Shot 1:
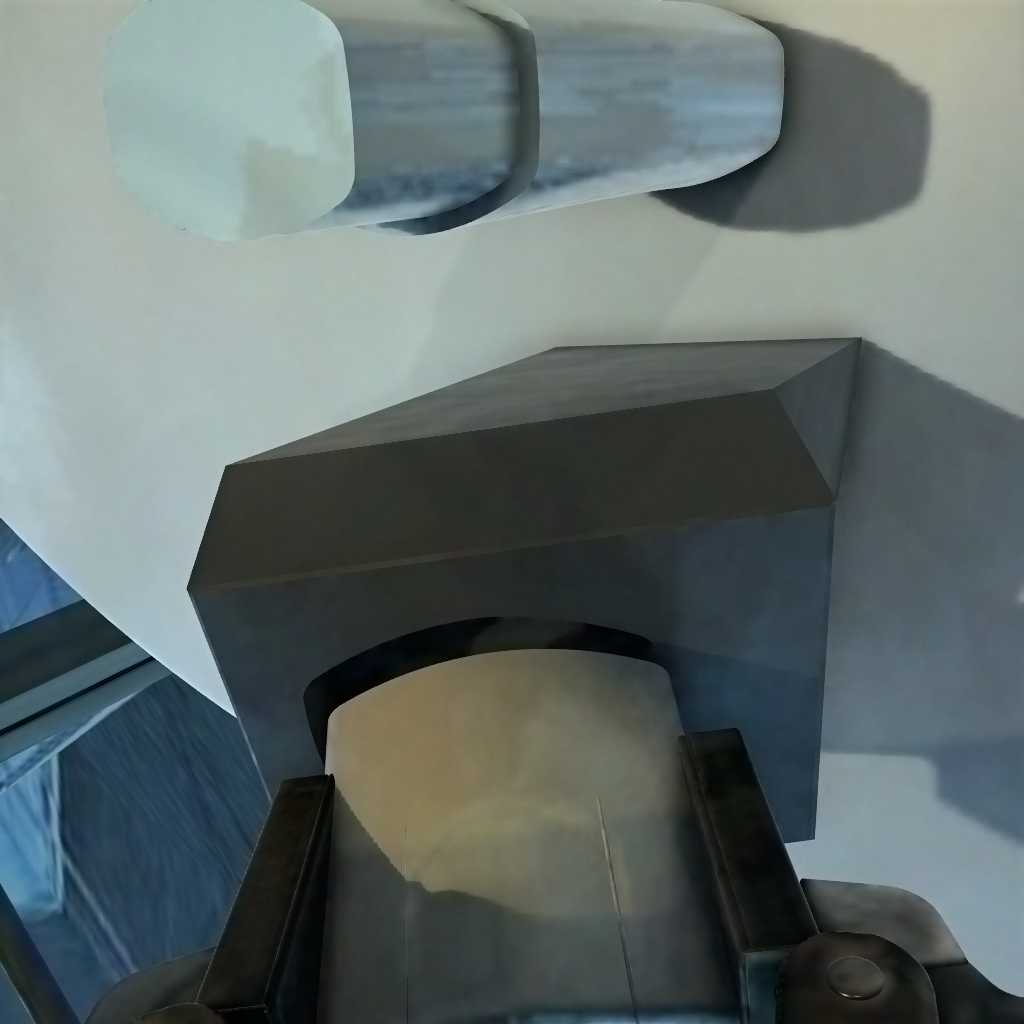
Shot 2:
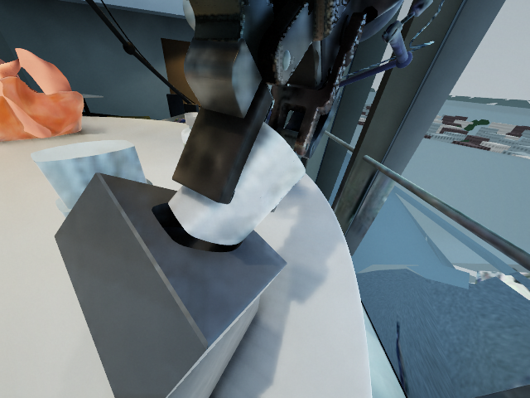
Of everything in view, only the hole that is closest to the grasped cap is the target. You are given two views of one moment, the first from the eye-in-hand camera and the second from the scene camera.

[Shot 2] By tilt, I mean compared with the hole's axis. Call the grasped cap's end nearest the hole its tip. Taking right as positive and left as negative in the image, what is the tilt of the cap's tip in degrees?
-4°
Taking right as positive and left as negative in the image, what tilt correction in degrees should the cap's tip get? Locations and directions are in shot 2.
4°
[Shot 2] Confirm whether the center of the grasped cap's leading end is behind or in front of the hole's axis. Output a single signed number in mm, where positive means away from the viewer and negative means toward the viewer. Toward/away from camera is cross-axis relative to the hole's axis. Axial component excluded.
+2
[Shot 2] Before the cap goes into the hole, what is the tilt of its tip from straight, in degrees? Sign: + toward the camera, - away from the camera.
-2°
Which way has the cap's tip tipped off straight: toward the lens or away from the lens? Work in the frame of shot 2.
Away from the lens, by 2°.
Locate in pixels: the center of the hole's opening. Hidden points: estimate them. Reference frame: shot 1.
(487,713)
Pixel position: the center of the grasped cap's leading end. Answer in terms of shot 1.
(504,729)
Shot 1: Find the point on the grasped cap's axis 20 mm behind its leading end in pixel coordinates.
(514,863)
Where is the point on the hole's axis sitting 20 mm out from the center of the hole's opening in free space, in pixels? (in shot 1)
(494,834)
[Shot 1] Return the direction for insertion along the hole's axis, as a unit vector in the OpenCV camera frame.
[-0.06, -0.56, 0.83]
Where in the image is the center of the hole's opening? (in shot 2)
(208,225)
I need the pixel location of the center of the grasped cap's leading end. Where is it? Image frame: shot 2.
(215,220)
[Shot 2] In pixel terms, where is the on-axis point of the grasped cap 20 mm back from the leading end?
(242,189)
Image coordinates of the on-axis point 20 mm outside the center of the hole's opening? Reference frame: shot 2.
(234,191)
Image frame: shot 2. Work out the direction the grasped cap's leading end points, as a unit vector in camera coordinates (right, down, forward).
[-0.68, 0.73, 0.13]
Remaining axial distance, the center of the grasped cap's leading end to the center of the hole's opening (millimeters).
3 mm
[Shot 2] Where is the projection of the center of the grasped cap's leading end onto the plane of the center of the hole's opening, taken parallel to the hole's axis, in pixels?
(211,225)
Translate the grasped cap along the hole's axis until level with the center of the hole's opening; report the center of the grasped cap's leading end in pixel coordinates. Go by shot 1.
(502,712)
